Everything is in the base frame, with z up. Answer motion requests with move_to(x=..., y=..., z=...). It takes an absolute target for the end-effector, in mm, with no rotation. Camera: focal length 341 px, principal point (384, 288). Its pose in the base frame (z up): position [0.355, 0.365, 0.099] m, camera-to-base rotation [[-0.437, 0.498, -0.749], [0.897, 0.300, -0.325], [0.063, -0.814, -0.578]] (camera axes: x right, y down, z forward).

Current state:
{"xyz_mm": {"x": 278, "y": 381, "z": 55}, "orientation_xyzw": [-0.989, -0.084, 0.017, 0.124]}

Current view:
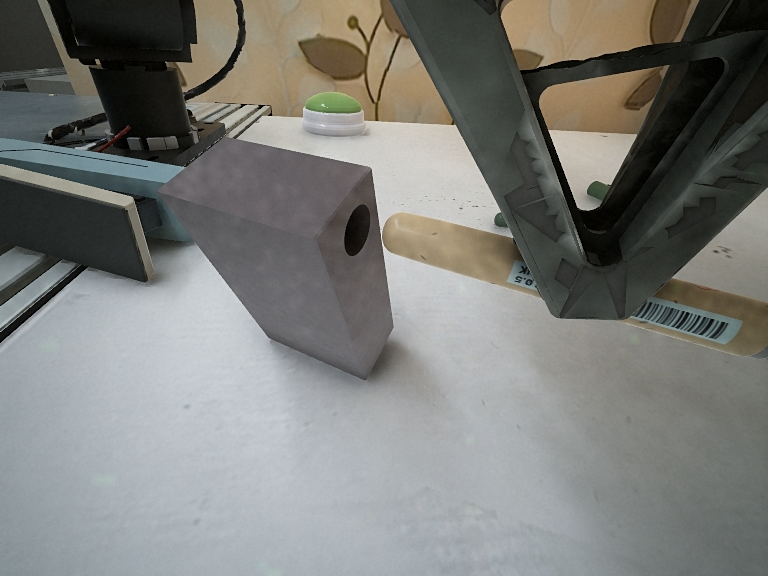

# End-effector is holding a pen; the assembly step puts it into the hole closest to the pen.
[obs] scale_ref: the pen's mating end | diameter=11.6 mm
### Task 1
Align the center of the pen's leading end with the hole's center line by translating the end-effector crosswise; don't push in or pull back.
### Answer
move_to(x=283, y=381, z=56)
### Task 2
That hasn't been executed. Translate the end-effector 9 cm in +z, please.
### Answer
move_to(x=278, y=381, z=145)
